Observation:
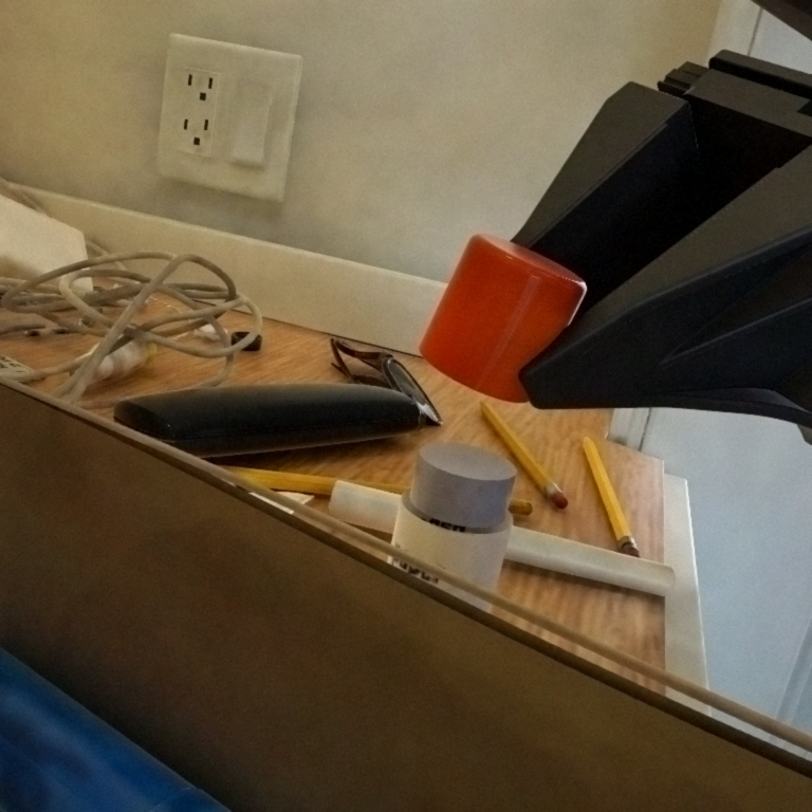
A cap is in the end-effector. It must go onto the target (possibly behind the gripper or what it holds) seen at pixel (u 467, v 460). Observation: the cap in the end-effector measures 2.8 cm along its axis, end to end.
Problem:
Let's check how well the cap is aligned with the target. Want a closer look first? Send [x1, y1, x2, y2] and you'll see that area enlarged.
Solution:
[250, 190, 590, 530]
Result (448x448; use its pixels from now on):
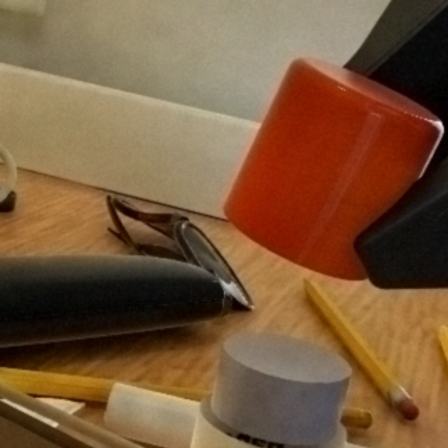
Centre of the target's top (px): (287,356)
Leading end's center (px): (296,241)
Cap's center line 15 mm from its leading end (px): (335,159)
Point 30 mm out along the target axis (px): (325,181)
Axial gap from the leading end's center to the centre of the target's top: 18.7 mm
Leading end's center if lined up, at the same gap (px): (310,249)
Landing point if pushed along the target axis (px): (273,346)
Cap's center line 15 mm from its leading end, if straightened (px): (315,152)
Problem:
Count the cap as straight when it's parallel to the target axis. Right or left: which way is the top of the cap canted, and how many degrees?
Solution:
Right, 12.9 degrees
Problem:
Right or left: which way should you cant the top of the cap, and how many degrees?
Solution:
Left, 12.9 degrees
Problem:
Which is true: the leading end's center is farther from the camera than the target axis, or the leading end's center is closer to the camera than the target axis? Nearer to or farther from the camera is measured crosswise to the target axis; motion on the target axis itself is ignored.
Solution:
Farther
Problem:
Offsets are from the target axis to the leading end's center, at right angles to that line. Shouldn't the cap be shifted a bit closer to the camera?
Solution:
Yes
